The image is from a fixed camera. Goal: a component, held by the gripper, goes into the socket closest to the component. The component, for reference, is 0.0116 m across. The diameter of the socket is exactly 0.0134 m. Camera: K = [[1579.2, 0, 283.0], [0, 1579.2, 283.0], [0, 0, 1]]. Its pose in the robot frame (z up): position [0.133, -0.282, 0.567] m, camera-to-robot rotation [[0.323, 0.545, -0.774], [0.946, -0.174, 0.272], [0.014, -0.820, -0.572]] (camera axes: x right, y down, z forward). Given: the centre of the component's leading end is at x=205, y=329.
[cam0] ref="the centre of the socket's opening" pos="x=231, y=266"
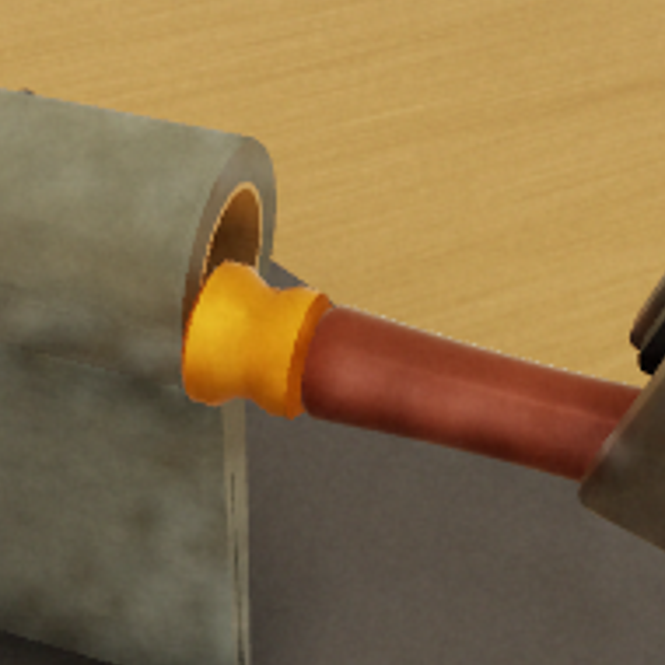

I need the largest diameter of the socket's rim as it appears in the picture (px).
157 px
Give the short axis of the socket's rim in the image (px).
49 px
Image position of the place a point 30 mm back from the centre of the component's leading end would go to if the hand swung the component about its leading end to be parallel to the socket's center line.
x=573, y=414
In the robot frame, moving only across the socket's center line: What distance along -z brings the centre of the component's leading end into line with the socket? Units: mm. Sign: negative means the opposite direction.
0.0
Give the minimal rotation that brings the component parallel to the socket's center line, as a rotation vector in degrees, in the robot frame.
[1, -1, 0]
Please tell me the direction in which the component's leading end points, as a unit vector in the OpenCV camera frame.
[-0.93, -0.23, 0.27]
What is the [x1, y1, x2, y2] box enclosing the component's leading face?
[176, 259, 232, 398]
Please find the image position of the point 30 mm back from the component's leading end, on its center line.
x=571, y=425
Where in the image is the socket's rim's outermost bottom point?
x=214, y=342
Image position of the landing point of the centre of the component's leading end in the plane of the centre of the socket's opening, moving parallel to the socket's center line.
x=190, y=325
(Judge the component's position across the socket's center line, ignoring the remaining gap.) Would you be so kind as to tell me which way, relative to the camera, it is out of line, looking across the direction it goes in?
Toward the camera
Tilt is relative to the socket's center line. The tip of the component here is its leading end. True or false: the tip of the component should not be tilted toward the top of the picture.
True
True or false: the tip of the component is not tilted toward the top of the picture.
False
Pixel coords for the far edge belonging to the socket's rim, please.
x=254, y=272
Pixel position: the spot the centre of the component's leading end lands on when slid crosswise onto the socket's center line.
x=246, y=269
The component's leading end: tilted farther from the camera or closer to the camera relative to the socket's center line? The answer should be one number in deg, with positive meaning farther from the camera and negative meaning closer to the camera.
-1
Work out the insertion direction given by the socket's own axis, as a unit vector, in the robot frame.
[-0.63, -0.78, 0.00]
